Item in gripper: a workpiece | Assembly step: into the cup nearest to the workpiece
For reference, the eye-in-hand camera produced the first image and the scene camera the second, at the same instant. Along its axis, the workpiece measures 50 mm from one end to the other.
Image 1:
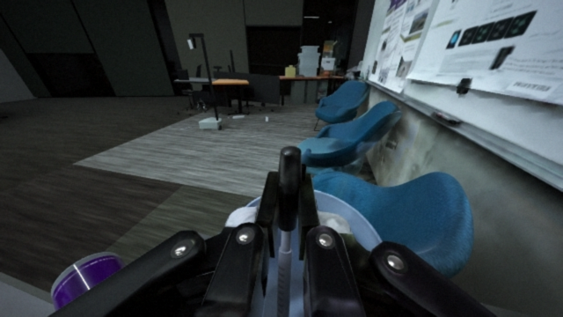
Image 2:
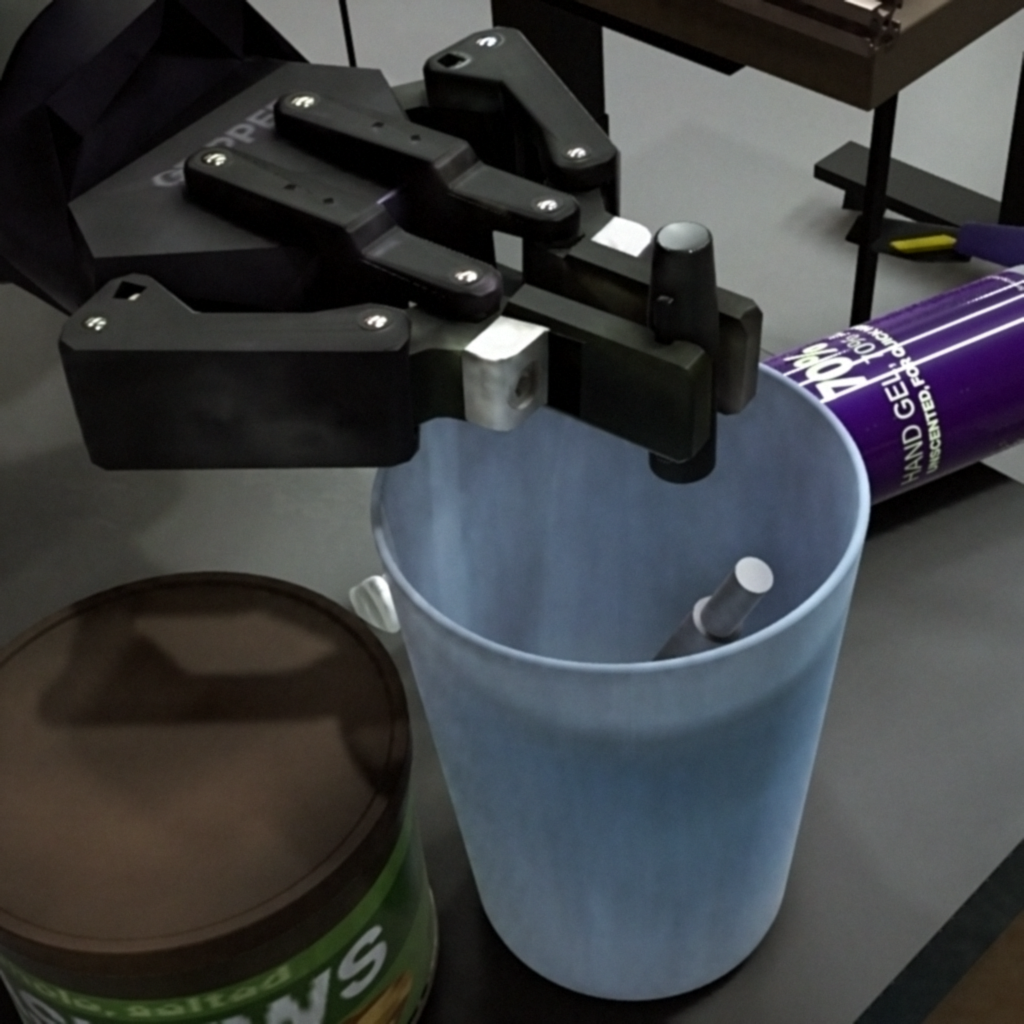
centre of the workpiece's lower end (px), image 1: (287, 223)
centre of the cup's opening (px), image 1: (302, 239)
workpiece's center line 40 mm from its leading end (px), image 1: (289, 167)
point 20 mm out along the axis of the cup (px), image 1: (304, 214)
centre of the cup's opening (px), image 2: (617, 485)
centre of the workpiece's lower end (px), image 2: (682, 462)
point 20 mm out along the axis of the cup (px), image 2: (614, 400)
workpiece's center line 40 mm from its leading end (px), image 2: (683, 284)
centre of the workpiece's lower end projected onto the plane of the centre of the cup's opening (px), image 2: (682, 472)
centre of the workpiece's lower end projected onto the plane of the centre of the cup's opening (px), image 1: (287, 226)
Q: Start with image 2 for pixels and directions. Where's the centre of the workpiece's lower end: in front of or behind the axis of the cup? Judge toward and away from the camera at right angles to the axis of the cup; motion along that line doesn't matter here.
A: behind
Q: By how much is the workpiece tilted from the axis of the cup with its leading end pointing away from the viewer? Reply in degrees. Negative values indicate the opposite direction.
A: 1
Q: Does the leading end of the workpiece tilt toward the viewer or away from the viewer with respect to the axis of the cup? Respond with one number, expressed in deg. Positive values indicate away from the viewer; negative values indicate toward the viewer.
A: 1
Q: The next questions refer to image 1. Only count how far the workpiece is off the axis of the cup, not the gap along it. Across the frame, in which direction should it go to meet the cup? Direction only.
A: right
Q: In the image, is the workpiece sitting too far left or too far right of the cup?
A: Left
